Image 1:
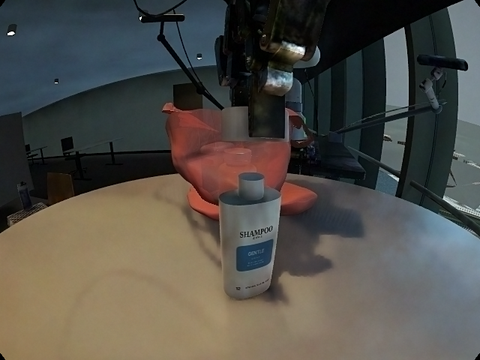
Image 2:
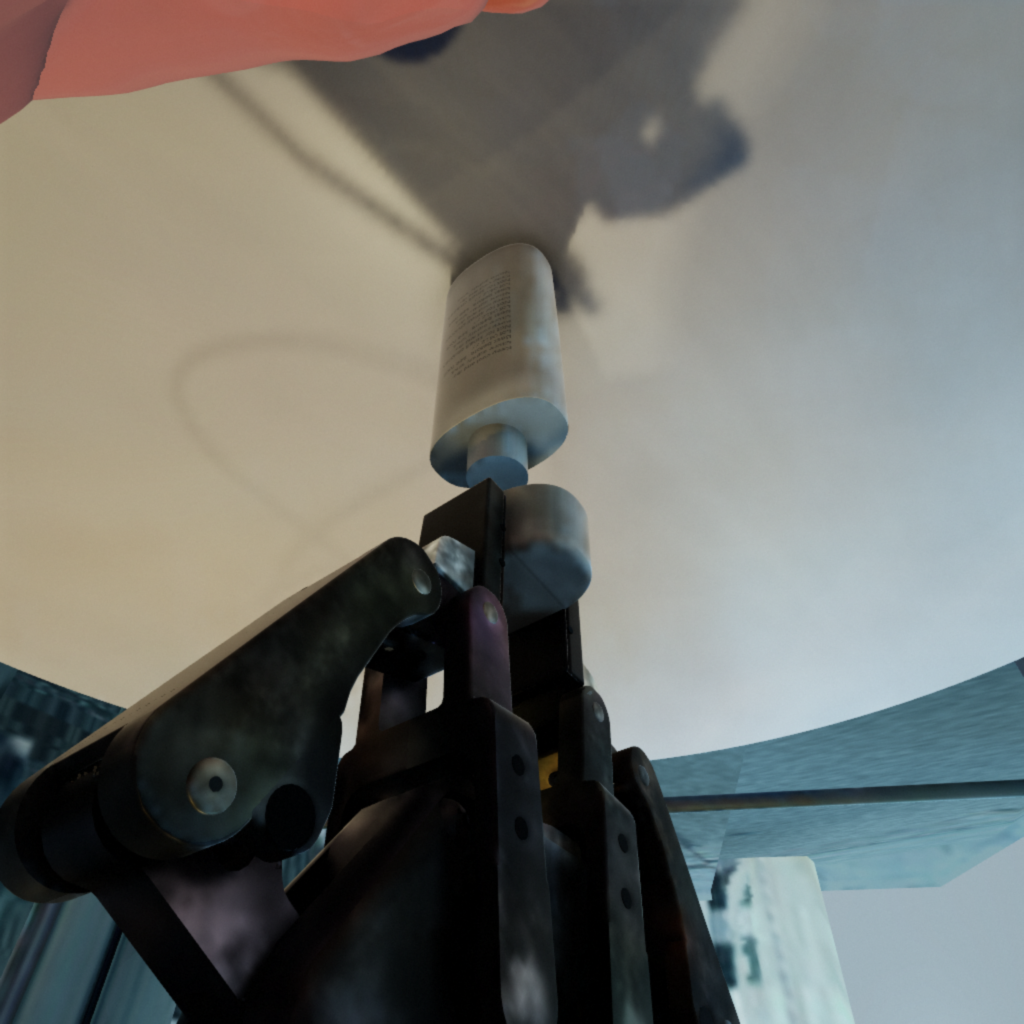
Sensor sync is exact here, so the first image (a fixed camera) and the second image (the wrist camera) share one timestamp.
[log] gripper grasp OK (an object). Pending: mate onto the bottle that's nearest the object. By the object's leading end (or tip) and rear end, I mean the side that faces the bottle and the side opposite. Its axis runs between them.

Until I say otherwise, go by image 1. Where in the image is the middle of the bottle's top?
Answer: [251, 176]
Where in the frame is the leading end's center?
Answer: [256, 141]
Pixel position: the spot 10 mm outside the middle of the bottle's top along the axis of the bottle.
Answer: [251, 162]
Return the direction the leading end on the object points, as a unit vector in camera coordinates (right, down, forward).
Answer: [0.00, 0.98, 0.20]
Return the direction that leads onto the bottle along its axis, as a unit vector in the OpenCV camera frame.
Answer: [-0.01, 0.94, 0.35]
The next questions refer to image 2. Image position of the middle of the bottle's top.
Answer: [497, 478]
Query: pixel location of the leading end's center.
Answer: [505, 538]
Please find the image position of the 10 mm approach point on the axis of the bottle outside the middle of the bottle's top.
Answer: [497, 503]
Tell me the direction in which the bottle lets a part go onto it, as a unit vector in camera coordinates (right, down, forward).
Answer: [-0.01, -0.74, 0.67]
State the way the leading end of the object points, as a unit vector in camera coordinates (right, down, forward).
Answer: [0.04, -0.64, 0.77]
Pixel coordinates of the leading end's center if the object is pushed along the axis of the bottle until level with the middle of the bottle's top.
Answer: [504, 473]
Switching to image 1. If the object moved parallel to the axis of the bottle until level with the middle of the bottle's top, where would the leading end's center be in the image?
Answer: [254, 175]
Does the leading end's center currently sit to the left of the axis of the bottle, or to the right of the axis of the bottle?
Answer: right
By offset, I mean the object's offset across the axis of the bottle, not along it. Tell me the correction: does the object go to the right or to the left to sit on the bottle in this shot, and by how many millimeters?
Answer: To the left, 2.5 millimeters
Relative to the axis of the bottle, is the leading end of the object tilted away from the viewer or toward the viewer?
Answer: toward
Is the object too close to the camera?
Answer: No.
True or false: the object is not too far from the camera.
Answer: False
